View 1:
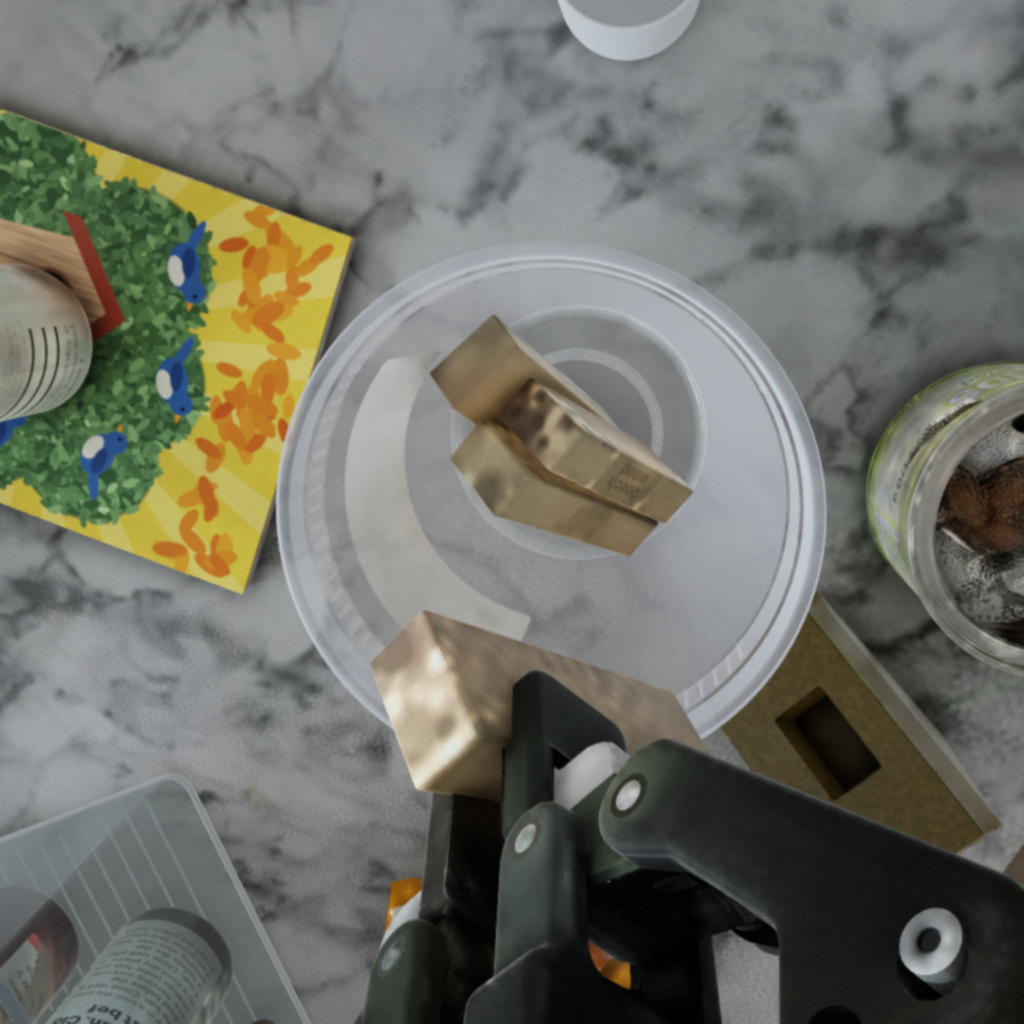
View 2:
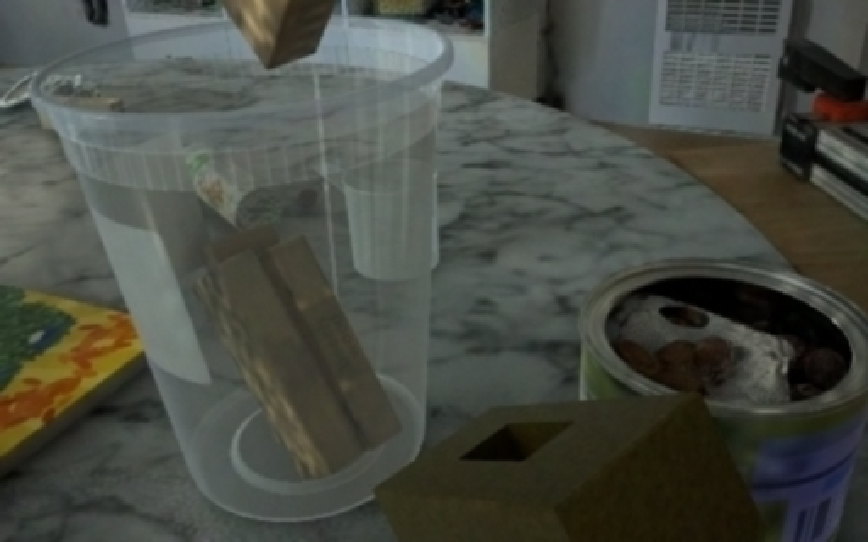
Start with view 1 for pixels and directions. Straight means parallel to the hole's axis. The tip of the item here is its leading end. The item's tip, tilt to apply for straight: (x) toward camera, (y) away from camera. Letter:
y
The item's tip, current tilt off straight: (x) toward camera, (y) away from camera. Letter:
x
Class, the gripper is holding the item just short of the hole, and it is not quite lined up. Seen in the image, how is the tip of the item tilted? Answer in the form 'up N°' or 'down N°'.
down 9°
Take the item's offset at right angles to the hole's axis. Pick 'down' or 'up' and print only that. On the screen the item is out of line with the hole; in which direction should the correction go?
up
